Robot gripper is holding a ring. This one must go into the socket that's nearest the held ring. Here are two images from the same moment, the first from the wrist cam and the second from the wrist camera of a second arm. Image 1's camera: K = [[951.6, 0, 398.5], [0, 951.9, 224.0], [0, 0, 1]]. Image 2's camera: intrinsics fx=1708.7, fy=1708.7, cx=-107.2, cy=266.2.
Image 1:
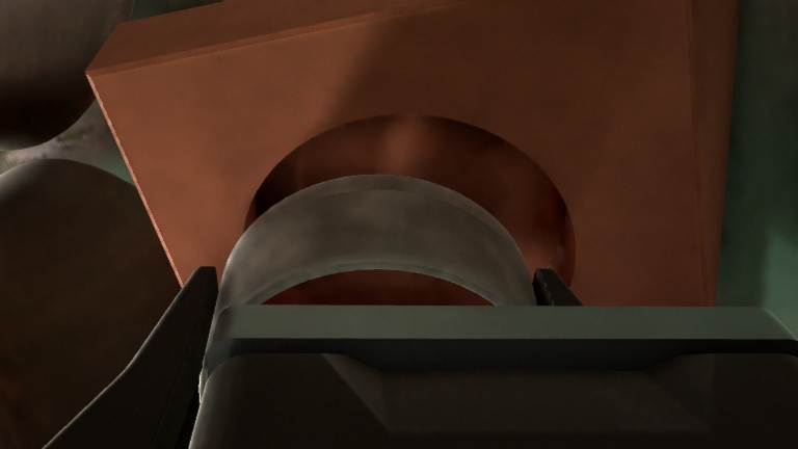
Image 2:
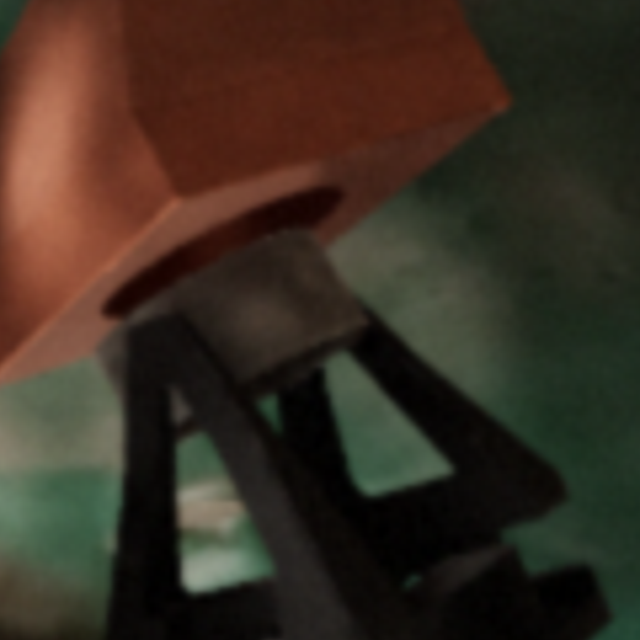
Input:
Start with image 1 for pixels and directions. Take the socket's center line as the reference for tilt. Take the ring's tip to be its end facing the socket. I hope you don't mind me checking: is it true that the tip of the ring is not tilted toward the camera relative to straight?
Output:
Yes
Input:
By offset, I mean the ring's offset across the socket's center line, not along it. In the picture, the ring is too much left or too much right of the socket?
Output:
Too much left
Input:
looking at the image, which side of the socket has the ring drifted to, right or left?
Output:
left
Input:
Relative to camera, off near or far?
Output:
Far
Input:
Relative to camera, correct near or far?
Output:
Near
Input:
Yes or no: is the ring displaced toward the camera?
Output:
No
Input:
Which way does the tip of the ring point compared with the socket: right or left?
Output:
Left
